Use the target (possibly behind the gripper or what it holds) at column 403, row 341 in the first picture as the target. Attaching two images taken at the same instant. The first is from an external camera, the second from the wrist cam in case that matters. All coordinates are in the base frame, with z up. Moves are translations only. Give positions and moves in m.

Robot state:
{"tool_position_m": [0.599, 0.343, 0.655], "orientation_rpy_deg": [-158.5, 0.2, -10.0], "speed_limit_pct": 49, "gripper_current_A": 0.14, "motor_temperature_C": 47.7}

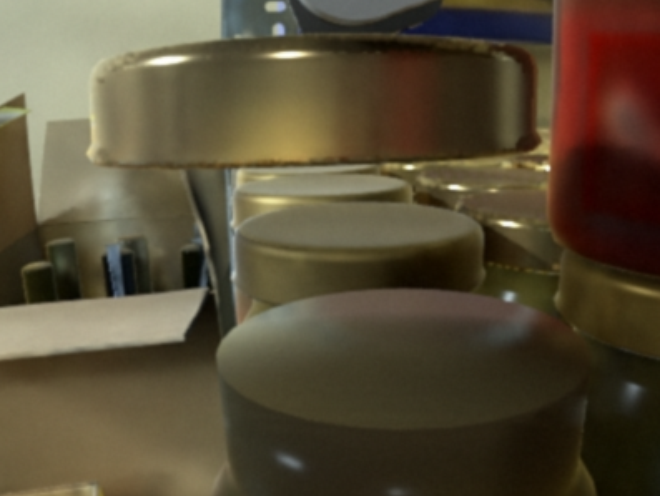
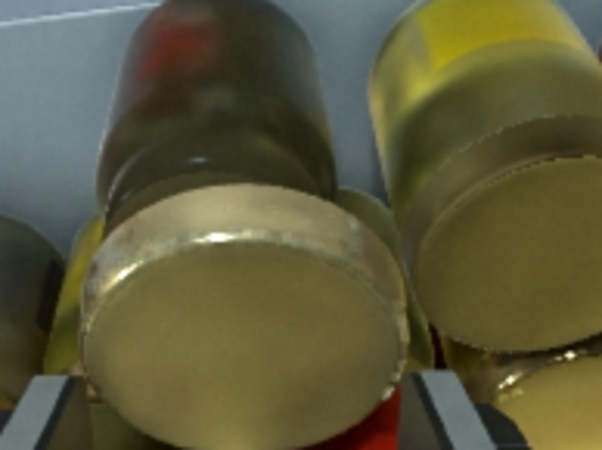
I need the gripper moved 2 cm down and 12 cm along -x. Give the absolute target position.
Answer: [0.479, 0.343, 0.635]
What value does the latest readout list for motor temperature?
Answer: 47.7 C
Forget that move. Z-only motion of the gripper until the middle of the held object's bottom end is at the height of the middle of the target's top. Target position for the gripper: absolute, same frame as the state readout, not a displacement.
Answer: [0.599, 0.343, 0.633]
